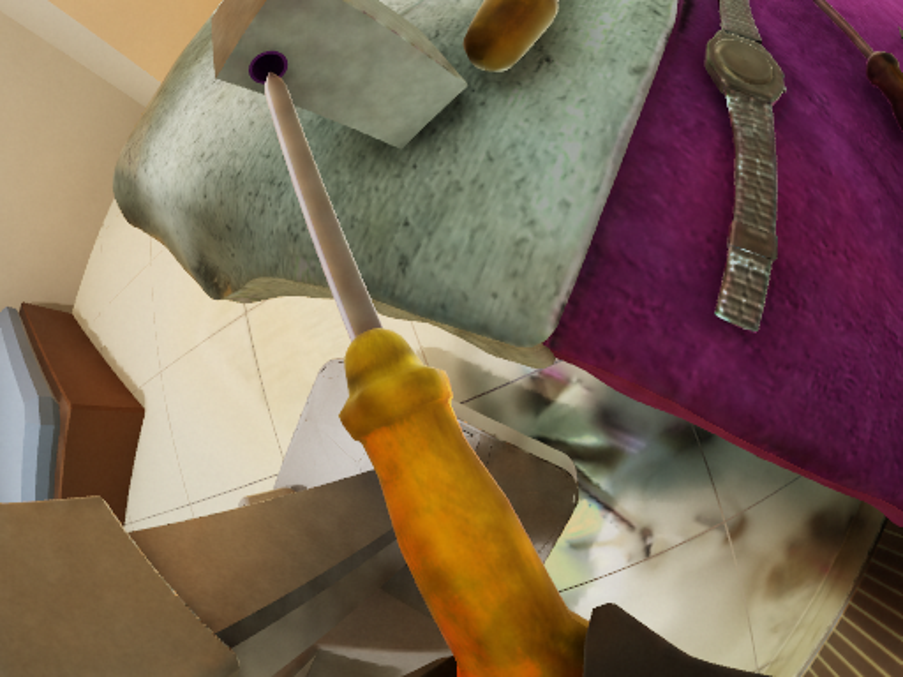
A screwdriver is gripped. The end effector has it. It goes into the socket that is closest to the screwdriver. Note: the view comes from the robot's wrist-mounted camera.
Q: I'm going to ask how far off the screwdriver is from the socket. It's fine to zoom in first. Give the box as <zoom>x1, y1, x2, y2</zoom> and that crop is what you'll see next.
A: <zoom>150, 0, 330, 180</zoom>
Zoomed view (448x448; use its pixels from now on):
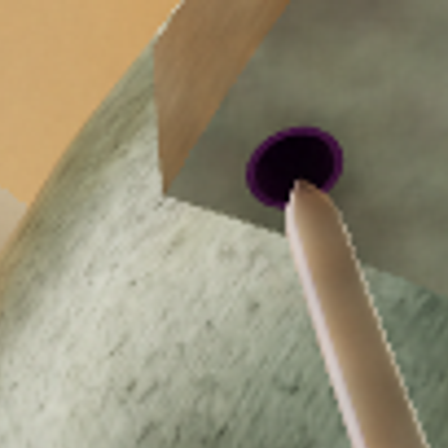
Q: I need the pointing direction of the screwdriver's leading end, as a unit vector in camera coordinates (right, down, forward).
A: [-0.42, -0.87, 0.23]
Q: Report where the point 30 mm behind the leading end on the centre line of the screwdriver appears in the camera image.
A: (363, 377)
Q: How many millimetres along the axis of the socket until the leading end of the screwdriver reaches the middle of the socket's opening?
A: 11.9 mm
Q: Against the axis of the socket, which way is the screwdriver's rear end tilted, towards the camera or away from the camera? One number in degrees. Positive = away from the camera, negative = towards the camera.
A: +1
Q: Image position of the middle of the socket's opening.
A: (294, 168)
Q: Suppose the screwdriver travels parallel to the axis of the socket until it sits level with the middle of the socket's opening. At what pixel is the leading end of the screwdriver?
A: (285, 131)
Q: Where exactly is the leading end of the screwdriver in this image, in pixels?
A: (300, 183)
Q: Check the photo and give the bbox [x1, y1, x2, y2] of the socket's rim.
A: [254, 133, 334, 202]
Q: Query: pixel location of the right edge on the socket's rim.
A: (334, 155)
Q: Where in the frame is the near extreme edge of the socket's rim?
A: (285, 136)
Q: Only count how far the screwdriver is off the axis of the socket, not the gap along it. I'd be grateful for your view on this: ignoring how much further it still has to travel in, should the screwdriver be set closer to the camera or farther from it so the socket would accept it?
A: farther
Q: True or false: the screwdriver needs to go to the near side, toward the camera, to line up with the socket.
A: False
